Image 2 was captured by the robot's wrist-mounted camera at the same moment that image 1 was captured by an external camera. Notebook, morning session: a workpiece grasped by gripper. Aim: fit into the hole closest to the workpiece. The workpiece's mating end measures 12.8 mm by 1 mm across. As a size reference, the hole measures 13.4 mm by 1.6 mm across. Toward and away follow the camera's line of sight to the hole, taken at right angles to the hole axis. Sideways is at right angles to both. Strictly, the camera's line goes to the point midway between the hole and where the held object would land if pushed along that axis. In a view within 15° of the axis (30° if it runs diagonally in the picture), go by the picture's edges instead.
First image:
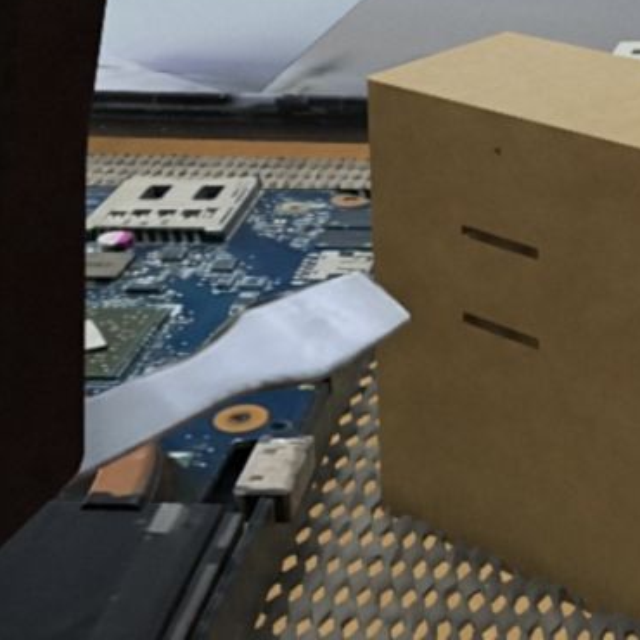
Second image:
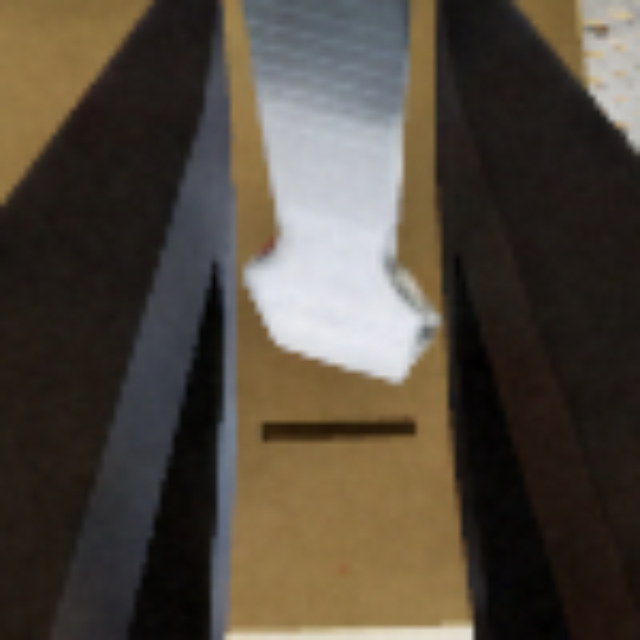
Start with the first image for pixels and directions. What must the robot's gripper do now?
Roll the workpiece 18° counterclockwise, as seen from its tail end. Shift the workpiece 0.5 mm closer to the camera. Then slide it straight in.
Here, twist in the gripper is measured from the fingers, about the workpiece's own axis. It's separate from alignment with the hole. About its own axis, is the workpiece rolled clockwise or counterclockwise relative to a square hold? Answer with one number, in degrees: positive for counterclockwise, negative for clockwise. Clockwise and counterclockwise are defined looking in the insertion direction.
-18
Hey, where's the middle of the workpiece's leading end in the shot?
x=389, y=293
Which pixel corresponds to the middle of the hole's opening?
x=499, y=242
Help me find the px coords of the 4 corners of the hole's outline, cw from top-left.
x=461, y=224, x=538, y=248, x=538, y=260, x=461, y=235
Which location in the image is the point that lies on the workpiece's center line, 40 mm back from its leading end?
x=109, y=427
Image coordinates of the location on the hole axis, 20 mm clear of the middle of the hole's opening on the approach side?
x=391, y=294
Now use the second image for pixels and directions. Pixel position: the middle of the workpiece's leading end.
x=341, y=362
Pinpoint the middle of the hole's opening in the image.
x=337, y=430
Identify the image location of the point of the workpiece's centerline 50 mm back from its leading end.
x=325, y=105
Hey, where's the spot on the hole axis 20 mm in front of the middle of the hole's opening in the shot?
x=333, y=363
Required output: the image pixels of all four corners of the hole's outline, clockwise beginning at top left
x=258, y=423, x=416, y=418, x=416, y=436, x=258, y=440
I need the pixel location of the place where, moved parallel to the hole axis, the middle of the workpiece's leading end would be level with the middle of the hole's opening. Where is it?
x=344, y=429
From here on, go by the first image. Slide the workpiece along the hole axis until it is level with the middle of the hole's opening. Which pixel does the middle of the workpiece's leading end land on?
x=495, y=241
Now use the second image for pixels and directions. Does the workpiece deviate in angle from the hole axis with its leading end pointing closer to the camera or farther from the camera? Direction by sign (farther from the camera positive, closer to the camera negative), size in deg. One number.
0
